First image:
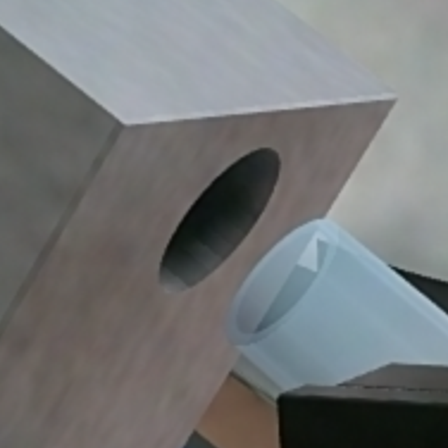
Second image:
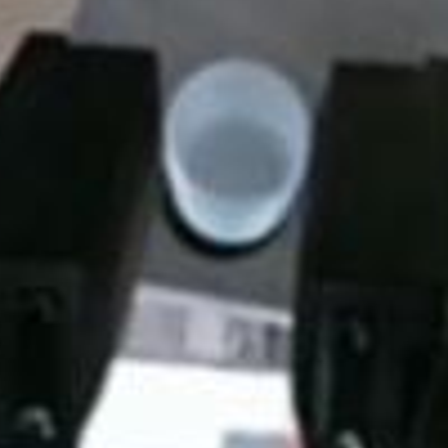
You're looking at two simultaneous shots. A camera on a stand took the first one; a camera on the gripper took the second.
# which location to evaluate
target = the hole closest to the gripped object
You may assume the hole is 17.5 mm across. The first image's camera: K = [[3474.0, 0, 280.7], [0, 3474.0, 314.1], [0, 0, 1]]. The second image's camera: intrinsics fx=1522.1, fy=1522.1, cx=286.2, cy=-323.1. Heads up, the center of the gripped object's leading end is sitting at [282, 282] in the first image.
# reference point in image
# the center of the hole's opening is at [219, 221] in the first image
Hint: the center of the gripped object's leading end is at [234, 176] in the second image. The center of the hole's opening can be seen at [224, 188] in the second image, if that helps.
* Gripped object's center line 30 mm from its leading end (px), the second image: [237, 134]

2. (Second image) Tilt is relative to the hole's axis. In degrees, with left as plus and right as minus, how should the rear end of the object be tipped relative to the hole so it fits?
+4.1°

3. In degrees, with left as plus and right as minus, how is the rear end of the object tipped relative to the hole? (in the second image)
-4.1°
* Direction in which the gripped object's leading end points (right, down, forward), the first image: [-0.70, -0.60, 0.38]
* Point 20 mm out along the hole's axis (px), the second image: [213, 162]
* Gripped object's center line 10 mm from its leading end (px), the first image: [356, 346]
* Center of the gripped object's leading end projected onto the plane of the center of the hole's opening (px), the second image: [238, 188]
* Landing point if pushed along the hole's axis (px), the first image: [209, 224]
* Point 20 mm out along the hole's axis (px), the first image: [373, 343]
